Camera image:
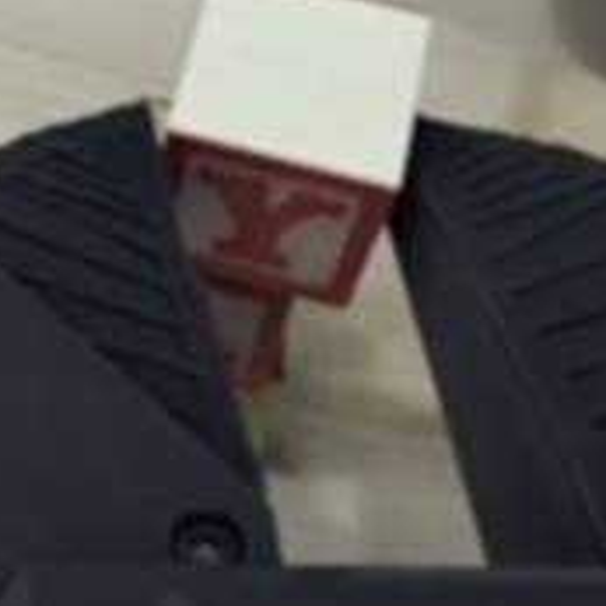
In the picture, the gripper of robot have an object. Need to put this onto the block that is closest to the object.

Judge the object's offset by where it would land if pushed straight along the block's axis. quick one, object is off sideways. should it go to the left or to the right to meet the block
to the left
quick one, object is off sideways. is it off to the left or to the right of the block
to the right
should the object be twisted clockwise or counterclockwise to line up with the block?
counterclockwise
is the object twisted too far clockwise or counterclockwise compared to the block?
clockwise
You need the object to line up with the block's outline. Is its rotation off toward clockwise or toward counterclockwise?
It's off toward clockwise.
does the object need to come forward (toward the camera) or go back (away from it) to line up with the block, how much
back, 2.0 mm
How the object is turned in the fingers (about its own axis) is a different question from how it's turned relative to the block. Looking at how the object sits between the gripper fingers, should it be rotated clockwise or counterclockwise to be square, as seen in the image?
Counterclockwise
